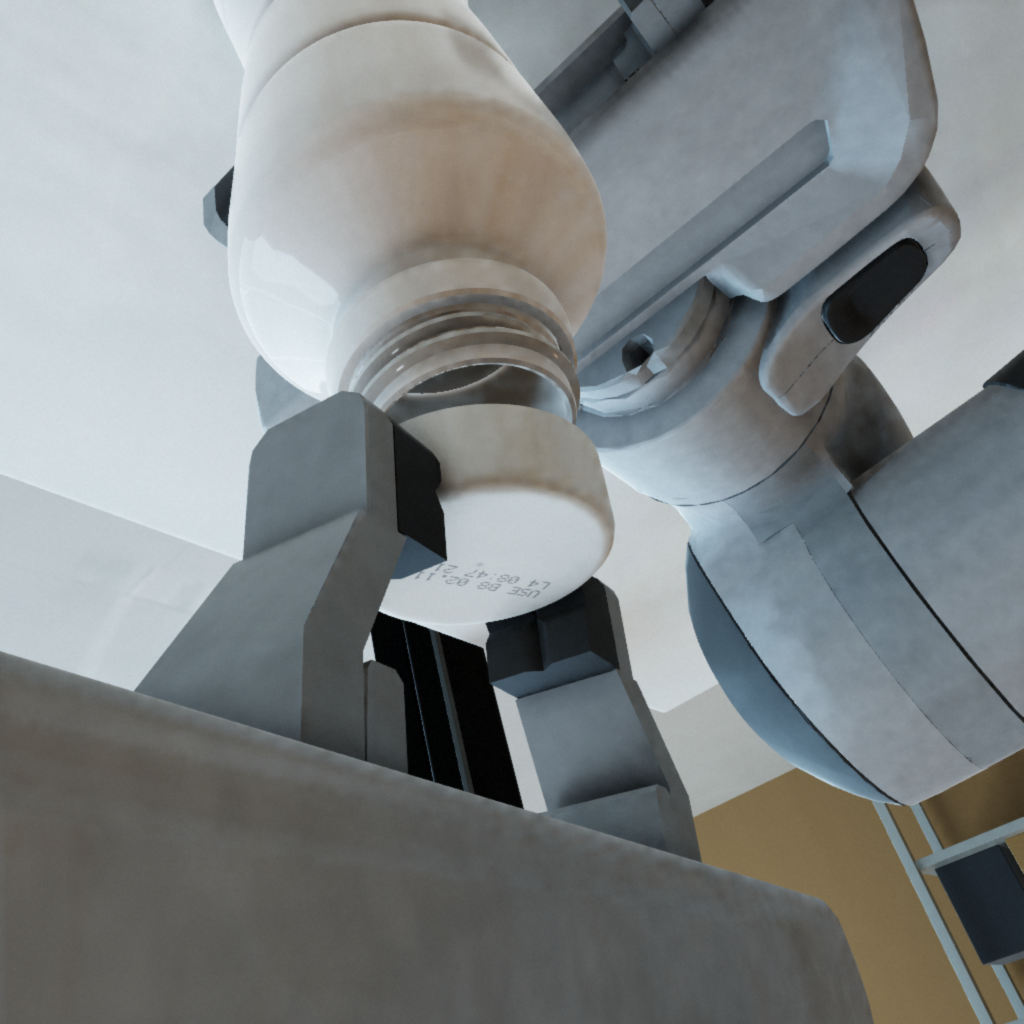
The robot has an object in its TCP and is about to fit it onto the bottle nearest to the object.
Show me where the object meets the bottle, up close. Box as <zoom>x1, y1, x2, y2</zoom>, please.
<zoom>200, 210, 610, 620</zoom>
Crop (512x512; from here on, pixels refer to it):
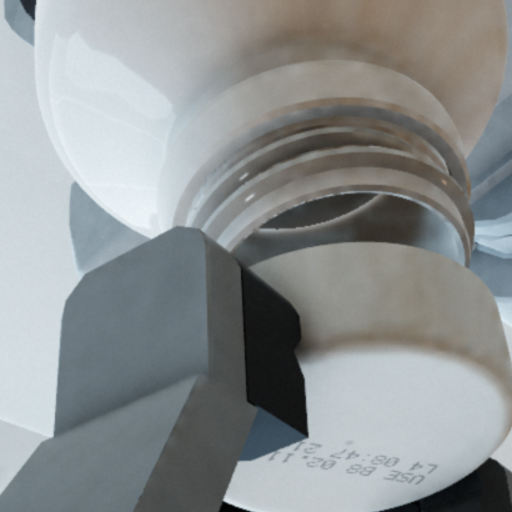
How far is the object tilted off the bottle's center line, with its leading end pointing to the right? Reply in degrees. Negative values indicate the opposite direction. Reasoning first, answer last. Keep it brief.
Leading end at [336, 348]
10 mm back along its center line: [348, 420]
If it were straight, that would be at [355, 416]
The difference has a component of 7.4 px to the left
At about 8.96 px/mm, that's 7.4 / 8.96 = 0.8 mm
Its tail end leans asin(0.8 / 10) = 5° that way, so its leading end points to the right
Answer: 5
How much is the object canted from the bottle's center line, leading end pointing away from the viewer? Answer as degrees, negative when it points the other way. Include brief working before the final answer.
Leading end at [336, 348]
10 mm back along its center line: [348, 420]
If it were straight, that would be at [355, 416]
The difference has a component of 2.5 px away from the viewer
At about 5.06 px/mm, that's 2.5 / 5.06 = 0.5 mm
Its tail end leans asin(0.5 / 10) = 3° that way, so its leading end points toward the viewer
Answer: -3
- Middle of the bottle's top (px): [341, 287]
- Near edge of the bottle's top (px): [314, 190]
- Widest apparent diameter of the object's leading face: 332 px
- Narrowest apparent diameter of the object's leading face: 192 px
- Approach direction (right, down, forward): [-0.24, -0.78, 0.59]
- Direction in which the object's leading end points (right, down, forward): [-0.16, -0.82, 0.55]
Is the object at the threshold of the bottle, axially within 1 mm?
No
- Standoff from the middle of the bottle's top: 8.8 mm
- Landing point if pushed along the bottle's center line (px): [321, 293]
